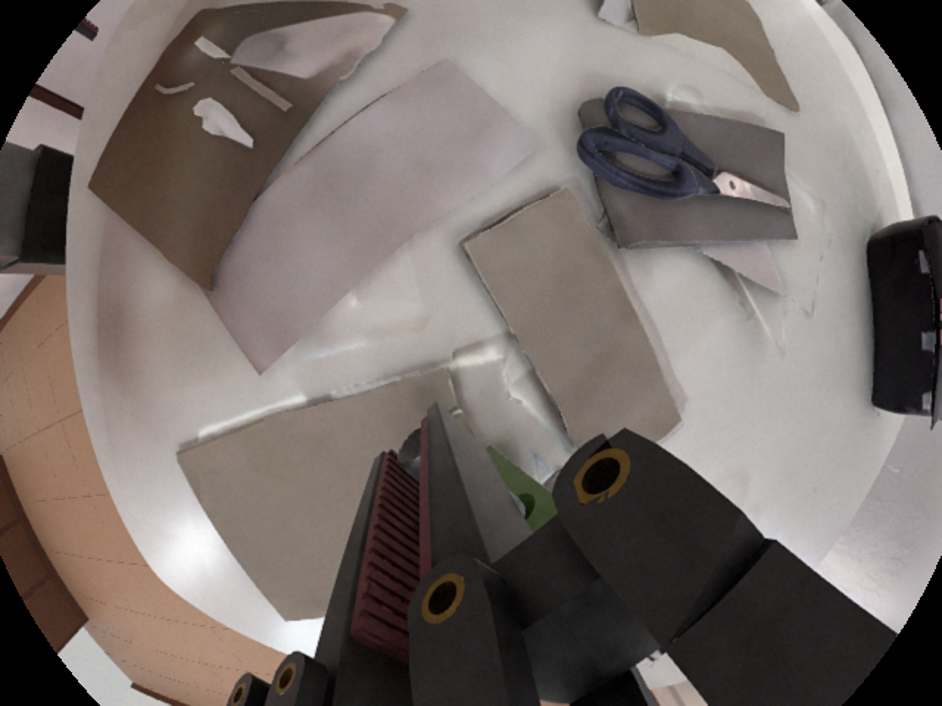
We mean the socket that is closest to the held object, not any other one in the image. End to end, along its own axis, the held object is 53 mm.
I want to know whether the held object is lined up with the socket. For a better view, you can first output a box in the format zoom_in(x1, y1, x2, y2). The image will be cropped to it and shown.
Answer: zoom_in(440, 450, 590, 600)
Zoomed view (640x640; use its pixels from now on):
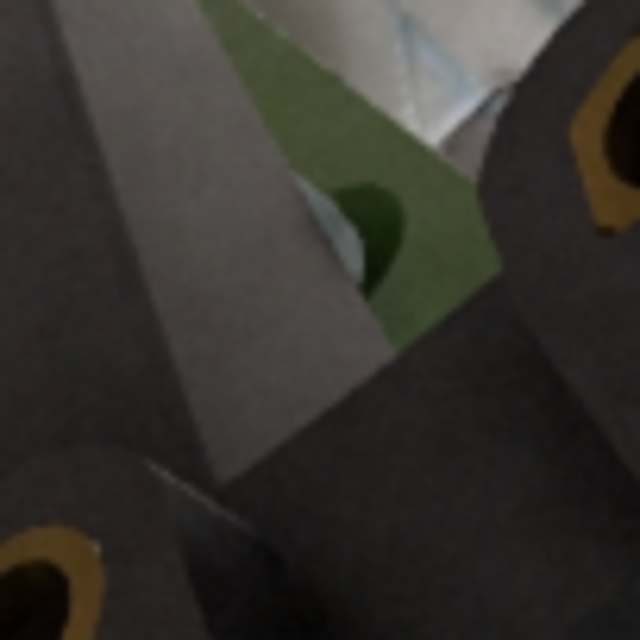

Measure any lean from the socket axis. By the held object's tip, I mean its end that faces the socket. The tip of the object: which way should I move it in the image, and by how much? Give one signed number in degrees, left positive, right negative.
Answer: 8°

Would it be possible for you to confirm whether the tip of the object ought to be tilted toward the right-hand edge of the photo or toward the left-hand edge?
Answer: It ought to be tilted toward the left-hand edge.

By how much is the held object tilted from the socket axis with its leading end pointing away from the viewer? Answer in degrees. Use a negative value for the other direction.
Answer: +15

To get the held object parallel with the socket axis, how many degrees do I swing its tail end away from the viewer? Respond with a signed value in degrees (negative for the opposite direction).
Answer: +15

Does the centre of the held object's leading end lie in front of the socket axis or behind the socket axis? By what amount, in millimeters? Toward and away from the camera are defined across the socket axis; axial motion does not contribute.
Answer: In front, 4.6 mm

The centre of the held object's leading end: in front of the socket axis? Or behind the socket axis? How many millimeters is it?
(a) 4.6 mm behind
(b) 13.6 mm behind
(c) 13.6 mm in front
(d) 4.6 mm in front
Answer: d
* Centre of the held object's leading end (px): [301, 284]
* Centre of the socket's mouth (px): [308, 270]
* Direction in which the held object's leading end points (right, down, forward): [0.62, 0.66, 0.42]
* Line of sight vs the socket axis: 57 degrees
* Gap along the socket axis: 2.2 mm
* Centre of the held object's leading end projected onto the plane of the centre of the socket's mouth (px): [315, 299]
